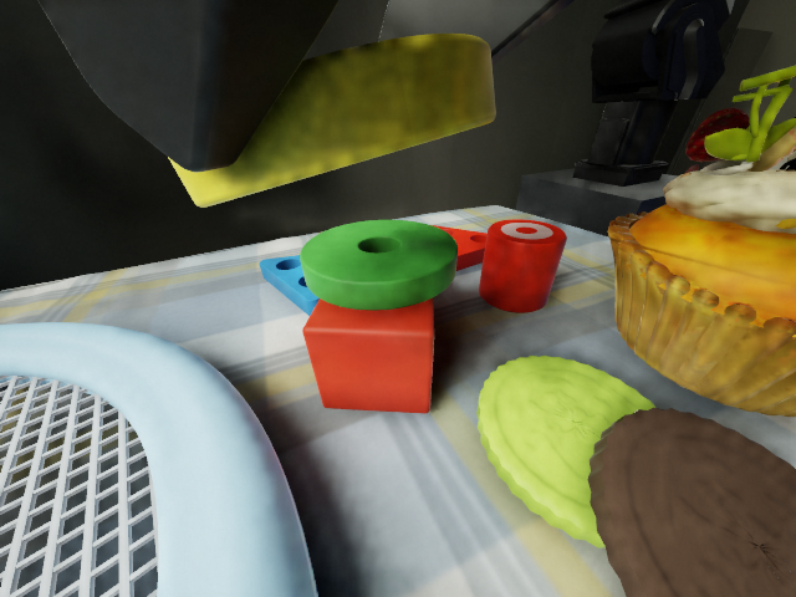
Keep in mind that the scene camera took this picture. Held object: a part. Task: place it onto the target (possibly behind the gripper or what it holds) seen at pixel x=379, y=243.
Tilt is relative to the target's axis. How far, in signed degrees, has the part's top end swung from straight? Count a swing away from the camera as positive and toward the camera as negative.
+7°

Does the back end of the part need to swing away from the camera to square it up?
No

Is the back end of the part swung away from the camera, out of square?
Yes

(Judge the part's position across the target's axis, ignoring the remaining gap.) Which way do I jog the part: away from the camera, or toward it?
away

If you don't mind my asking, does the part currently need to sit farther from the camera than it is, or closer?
farther

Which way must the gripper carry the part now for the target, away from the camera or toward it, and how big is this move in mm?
Away from the camera, 26 mm.

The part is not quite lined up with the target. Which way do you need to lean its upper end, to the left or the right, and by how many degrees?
To the right, 12°

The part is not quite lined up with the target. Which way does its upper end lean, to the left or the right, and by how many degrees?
To the left, 12°

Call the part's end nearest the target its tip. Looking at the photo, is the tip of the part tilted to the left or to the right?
To the right.

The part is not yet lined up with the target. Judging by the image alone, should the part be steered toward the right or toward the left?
Toward the right
